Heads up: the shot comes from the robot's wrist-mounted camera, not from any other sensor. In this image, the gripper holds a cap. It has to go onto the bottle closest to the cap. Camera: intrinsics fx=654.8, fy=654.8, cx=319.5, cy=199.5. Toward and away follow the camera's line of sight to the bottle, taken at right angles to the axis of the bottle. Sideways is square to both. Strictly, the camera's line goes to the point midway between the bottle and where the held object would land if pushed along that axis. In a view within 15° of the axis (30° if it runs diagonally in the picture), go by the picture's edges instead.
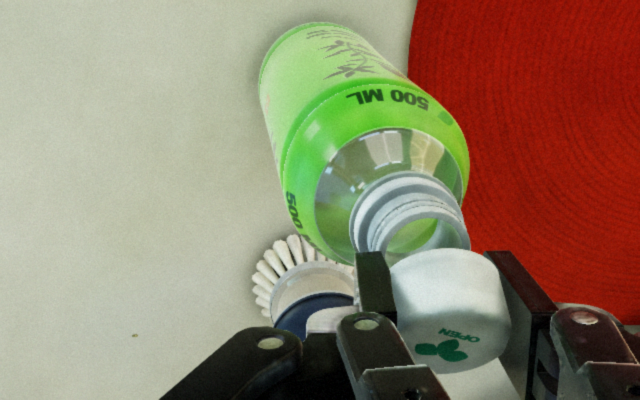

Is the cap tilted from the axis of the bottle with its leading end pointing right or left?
Right
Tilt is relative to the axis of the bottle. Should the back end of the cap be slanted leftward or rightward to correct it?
It should be slanted rightward.
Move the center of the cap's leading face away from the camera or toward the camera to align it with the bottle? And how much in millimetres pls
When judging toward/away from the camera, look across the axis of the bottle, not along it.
Toward, 2 mm
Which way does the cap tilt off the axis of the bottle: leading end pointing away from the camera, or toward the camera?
Toward
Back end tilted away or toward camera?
away
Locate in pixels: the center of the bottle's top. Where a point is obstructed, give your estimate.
[424, 255]
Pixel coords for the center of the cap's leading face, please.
[438, 284]
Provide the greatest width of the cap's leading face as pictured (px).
122 px
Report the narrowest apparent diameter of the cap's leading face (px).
70 px
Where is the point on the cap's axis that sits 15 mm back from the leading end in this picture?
[447, 336]
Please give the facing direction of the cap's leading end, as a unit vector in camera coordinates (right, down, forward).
[-0.02, -0.72, 0.69]
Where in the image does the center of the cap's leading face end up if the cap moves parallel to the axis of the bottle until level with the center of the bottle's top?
[424, 262]
